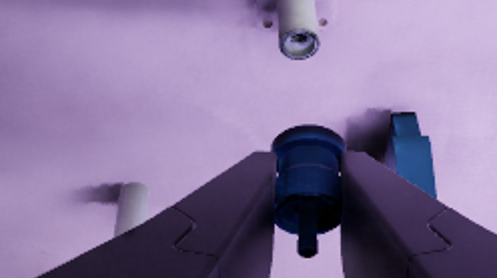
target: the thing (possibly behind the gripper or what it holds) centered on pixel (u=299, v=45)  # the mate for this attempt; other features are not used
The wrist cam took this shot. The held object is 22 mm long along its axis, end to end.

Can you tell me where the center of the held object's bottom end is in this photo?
[308, 147]
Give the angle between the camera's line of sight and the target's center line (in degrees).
41.0°
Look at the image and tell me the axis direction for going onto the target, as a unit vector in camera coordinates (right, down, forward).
[-0.12, -0.62, 0.78]
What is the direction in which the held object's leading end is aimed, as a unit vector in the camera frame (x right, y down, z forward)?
[-0.04, -0.66, 0.75]
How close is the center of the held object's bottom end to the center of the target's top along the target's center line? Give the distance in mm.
25 mm
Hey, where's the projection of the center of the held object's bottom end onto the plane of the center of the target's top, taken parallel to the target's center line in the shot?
[300, 57]
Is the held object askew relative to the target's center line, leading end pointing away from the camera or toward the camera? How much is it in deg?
Toward, 2.8°
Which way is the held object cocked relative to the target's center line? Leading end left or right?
Right
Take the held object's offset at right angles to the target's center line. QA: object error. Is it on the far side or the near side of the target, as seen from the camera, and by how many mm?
Far side, 3 mm
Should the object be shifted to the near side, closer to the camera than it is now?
Yes
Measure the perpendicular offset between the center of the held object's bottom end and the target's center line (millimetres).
3 mm
